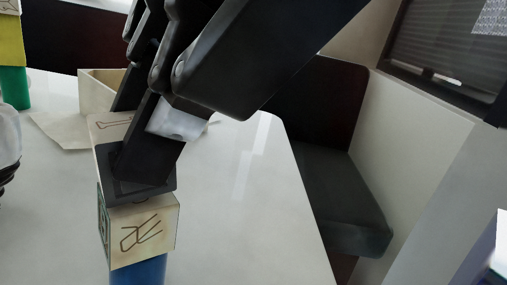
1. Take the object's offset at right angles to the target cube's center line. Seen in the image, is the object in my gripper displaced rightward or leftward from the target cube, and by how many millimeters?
Leftward, 1.1 mm
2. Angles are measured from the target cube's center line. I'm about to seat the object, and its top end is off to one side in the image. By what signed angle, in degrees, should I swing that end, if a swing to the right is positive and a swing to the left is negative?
5.9°
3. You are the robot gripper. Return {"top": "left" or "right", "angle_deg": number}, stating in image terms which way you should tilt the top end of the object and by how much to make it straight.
{"top": "right", "angle_deg": 5.9}
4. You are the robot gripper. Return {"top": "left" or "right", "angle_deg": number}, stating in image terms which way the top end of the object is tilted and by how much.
{"top": "left", "angle_deg": 5.9}
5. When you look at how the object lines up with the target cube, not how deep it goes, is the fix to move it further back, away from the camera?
No
